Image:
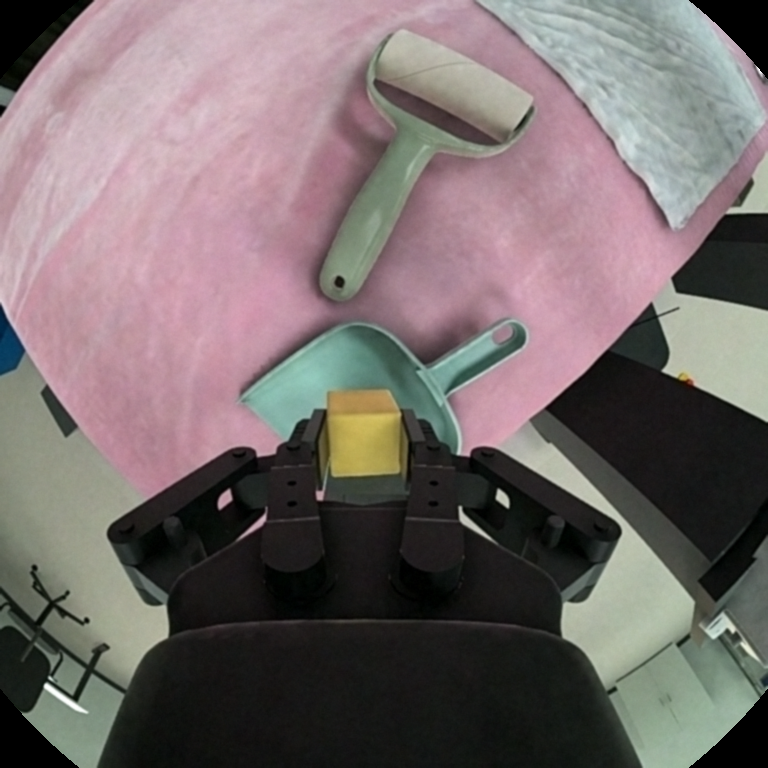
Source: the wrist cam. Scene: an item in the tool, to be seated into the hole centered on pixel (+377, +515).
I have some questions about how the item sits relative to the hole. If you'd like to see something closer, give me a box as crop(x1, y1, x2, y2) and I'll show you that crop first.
crop(250, 360, 460, 570)
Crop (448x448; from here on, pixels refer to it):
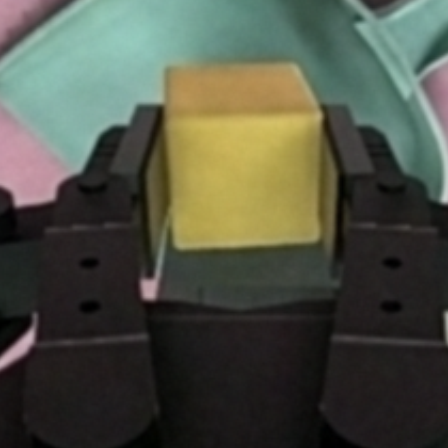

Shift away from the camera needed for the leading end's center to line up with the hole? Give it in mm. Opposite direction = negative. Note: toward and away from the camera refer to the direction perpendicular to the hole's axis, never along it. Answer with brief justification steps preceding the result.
Leading end at (240, 211), hole at (272, 331)
Gap along the axis ≈ 19.2 mm
Pushed straight in, it lands at (240, 277)
Its miss has a component of 53.8 px away from the camera
Scale that way ≈ 2.56 px/mm
Offset = 53.8 / 2.56 = 21.0 mm
=> -21.0

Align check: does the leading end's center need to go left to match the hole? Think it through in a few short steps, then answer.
Leading end at (240, 211), hole at (272, 331)
Gap along the axis ≈ 19.2 mm
Pushed straight in, it lands at (240, 277)
Its miss has a component of 31.7 px left
Scale that way ≈ 4.26 px/mm
Offset = 31.7 / 4.26 = 7.4 mm
=> No

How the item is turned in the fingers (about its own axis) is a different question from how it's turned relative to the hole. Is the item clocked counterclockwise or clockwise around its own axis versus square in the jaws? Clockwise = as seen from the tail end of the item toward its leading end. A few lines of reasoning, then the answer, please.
Across its leading end, its midline runs from (172, 214) to (307, 207)
Square in the fingers, that would run from (172, 211) to (308, 210)
So it's rolled about 6° counterclockwise
=> Counterclockwise

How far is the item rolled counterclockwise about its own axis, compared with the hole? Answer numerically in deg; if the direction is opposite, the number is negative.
+6

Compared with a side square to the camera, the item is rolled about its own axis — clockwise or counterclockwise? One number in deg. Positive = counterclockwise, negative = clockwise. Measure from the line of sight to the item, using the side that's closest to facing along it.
+5
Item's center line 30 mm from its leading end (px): (239, 92)
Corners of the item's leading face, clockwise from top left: (171, 181), (295, 175), (321, 244), (173, 253)
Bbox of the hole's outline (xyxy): [190, 284, 359, 385]
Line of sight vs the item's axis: 60 degrees
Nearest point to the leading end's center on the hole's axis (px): (273, 262)
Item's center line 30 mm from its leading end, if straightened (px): (240, 92)
